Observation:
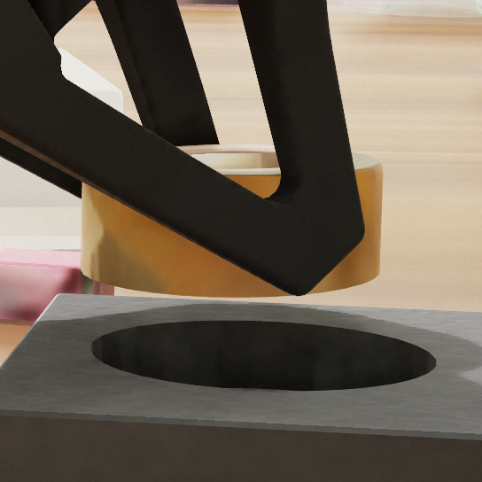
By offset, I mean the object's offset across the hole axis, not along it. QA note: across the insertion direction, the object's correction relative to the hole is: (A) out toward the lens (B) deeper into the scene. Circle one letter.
A
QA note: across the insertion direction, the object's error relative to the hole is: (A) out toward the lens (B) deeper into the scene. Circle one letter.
B
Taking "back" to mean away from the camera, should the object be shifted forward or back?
forward
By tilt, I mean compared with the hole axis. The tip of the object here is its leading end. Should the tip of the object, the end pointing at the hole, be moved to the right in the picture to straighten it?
No
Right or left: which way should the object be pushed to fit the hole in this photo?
It should be pushed to the right.
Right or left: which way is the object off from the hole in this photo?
It's off to the left.
